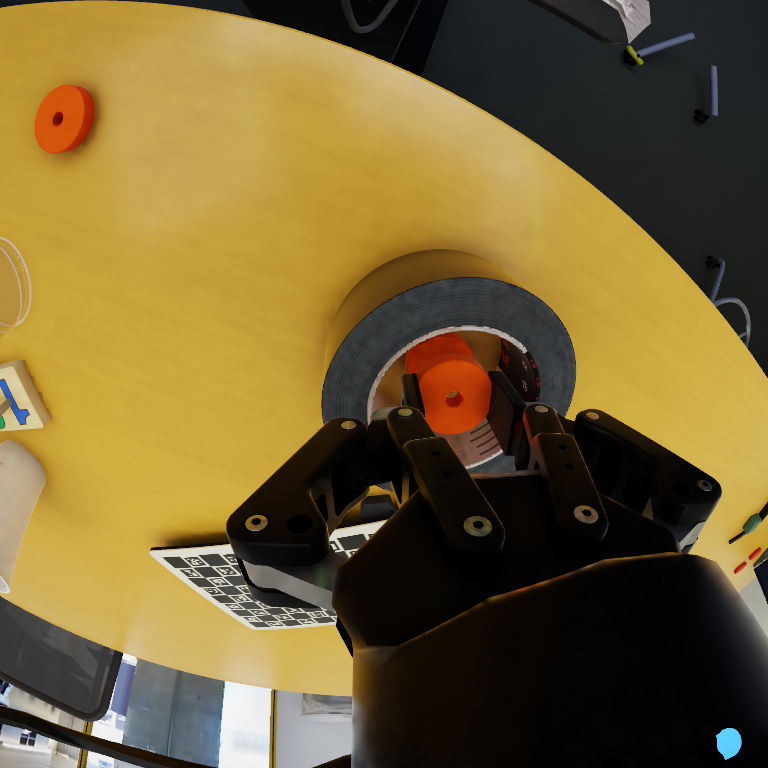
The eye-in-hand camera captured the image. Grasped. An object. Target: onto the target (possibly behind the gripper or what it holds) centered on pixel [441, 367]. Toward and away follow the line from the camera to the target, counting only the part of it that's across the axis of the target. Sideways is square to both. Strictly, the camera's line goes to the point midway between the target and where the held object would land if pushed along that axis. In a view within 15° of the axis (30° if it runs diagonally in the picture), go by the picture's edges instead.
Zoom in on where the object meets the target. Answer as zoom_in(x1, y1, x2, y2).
zoom_in(330, 270, 510, 450)
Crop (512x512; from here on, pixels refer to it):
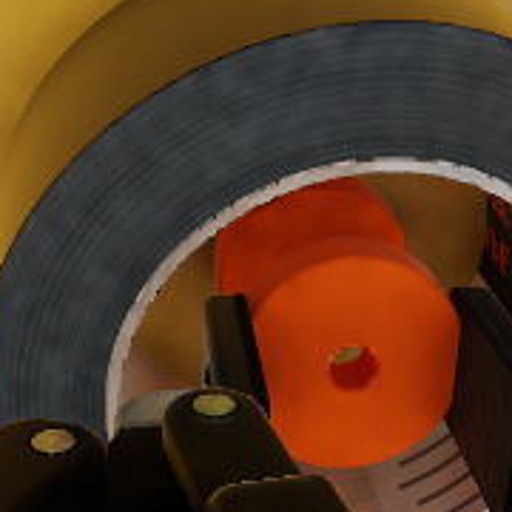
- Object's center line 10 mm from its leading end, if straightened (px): (356, 377)
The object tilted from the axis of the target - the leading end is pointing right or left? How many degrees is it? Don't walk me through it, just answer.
0°
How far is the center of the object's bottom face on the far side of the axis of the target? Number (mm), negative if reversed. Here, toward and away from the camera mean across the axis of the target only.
-5
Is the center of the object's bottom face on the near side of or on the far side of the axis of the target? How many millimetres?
Near side, 5 mm
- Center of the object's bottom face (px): (342, 341)
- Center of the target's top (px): (317, 278)
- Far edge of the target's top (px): (347, 351)
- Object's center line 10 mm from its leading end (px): (353, 369)
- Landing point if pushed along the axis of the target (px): (306, 256)
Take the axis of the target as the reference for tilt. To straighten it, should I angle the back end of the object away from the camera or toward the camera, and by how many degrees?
Away from the camera, 9 degrees
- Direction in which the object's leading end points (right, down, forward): [-0.01, -0.41, 0.91]
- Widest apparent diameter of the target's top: 194 px
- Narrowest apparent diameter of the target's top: 163 px
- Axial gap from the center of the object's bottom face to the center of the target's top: 28 mm
